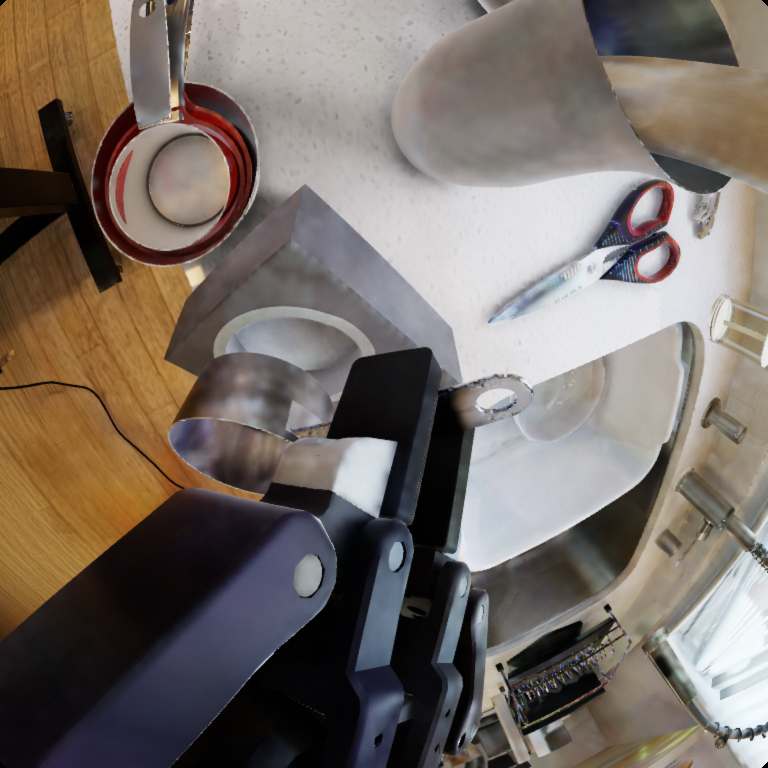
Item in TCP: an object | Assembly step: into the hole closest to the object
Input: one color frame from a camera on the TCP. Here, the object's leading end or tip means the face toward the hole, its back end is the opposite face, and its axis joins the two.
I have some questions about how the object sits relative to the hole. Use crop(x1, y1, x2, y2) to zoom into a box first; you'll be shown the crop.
crop(140, 260, 420, 540)
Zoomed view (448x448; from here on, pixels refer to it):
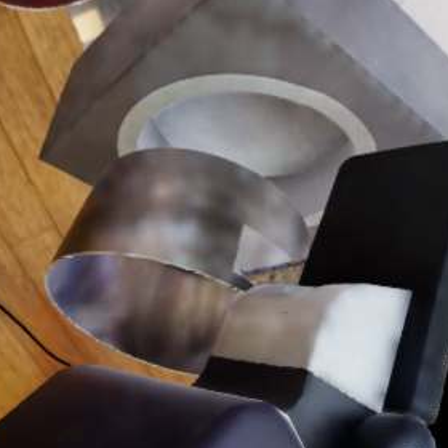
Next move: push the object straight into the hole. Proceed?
No. Tilt the object's back end 8° right and 3° away from the camera, pivoting on its leading end. Move the object 9.3 mm right and 0.8 mm away from the camera. Then guide it straight in.
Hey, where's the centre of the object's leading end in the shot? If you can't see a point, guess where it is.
(201, 220)
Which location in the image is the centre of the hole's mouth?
(246, 166)
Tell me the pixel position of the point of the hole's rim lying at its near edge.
(261, 91)
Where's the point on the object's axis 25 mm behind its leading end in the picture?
(172, 317)
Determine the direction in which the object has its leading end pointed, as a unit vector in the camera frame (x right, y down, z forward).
[0.07, -0.78, 0.62]
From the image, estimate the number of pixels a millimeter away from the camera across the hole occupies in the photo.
2.3
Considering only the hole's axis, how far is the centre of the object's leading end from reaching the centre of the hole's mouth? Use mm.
17.5 mm
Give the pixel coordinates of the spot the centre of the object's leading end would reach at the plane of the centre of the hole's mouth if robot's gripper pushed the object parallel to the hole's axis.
(210, 159)
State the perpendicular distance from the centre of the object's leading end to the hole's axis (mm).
9.4 mm
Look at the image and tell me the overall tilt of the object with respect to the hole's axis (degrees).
9°
